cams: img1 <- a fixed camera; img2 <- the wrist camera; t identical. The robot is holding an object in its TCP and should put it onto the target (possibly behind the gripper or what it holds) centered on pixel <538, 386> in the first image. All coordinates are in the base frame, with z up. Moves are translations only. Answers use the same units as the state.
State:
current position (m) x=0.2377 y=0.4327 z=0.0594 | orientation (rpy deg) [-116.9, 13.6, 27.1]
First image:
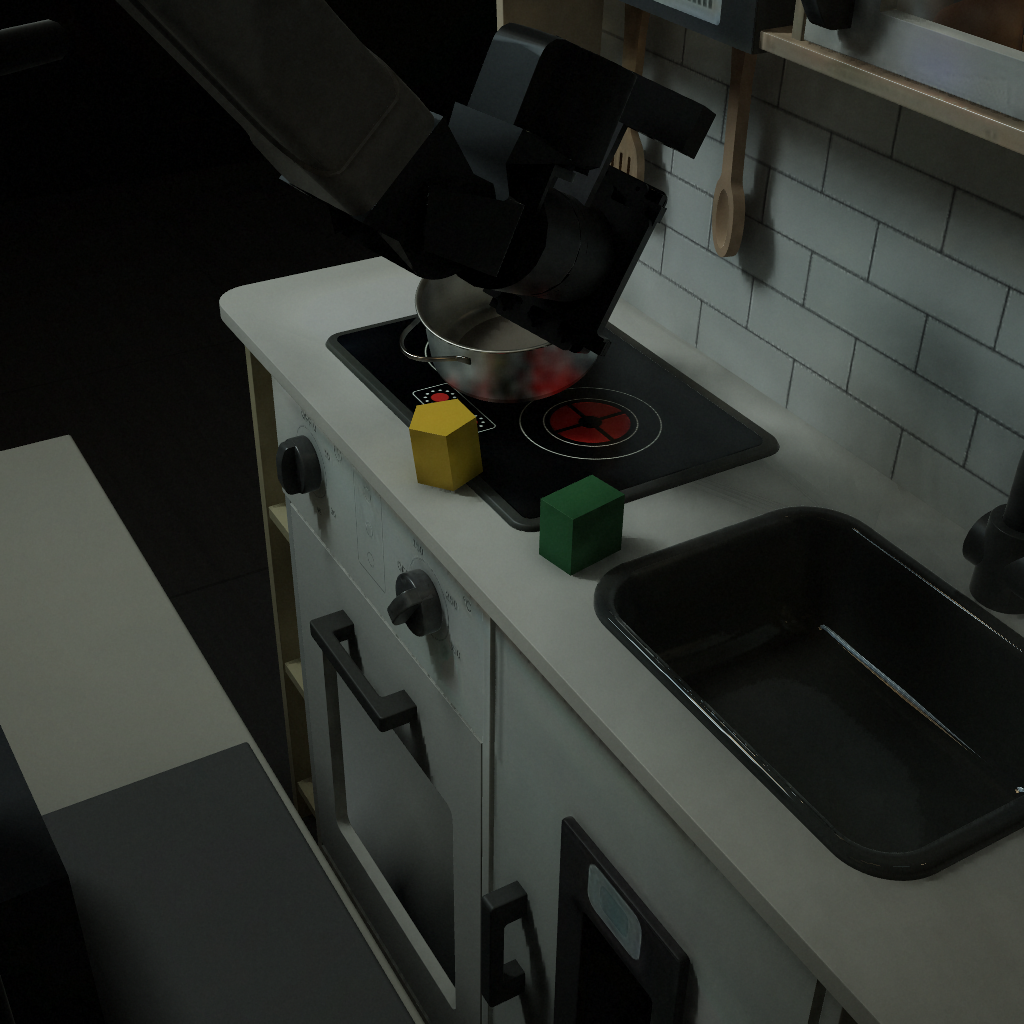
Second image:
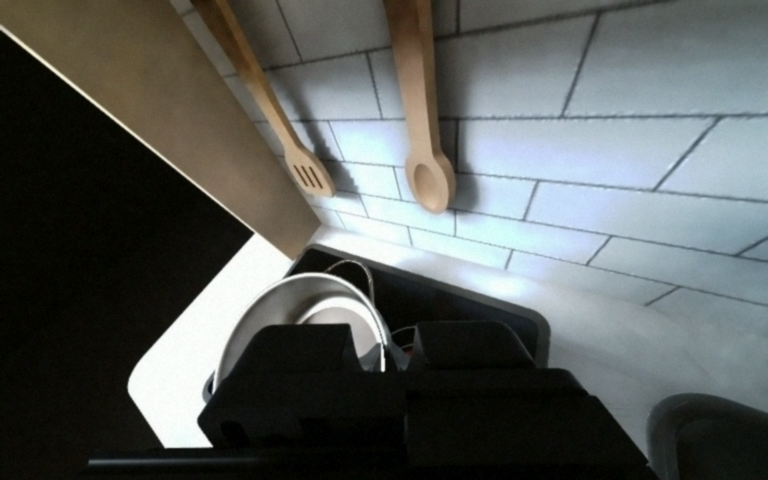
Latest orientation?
[-116.9, 13.6, 27.1]
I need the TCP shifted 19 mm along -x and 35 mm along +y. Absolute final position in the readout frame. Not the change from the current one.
x=0.2187 y=0.4677 z=0.0594
